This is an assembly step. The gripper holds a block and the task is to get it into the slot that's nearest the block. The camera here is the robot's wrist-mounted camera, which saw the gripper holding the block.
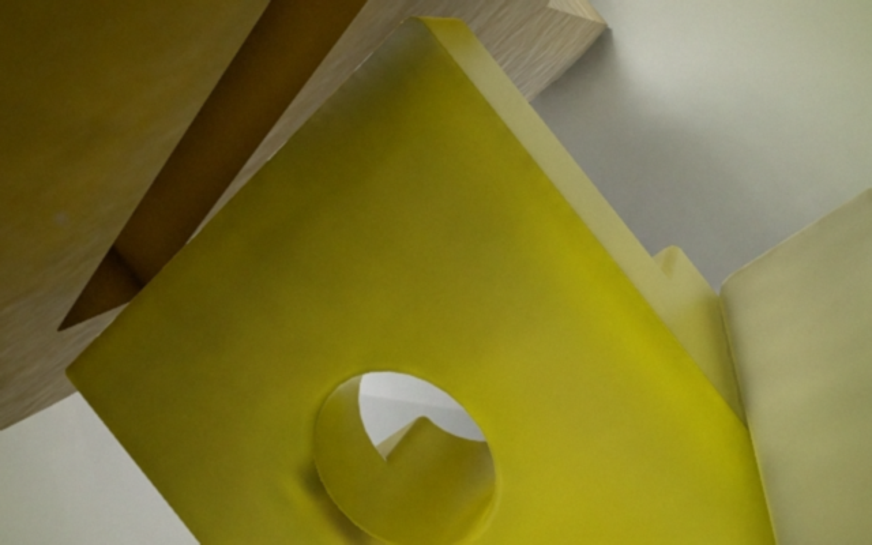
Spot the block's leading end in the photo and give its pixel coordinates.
[240, 211]

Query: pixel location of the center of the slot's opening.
[204, 170]

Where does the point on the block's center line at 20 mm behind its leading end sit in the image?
[381, 388]

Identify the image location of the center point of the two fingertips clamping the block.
[557, 451]

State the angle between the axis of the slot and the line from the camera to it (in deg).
69.7 deg

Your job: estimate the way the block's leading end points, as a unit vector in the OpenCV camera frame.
[-0.62, -0.78, 0.00]

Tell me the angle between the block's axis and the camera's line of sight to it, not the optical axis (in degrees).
77.8 deg

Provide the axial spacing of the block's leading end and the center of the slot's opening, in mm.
5.8 mm

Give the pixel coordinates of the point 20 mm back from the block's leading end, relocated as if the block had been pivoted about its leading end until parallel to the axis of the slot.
[379, 391]

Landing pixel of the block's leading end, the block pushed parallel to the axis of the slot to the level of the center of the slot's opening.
[200, 159]

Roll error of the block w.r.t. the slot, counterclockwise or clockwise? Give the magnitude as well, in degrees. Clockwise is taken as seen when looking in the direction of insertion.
Clockwise, 9.3 deg

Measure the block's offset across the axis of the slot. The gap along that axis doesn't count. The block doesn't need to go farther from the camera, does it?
Yes, it does.

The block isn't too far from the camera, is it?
No, it isn't.

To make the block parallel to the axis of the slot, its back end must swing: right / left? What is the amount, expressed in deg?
Left, 0.9 deg

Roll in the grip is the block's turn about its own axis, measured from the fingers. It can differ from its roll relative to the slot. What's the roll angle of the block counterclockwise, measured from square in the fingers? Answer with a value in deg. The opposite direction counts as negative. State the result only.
+0.3

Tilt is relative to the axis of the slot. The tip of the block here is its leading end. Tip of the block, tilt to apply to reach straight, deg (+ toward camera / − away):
-4.3°
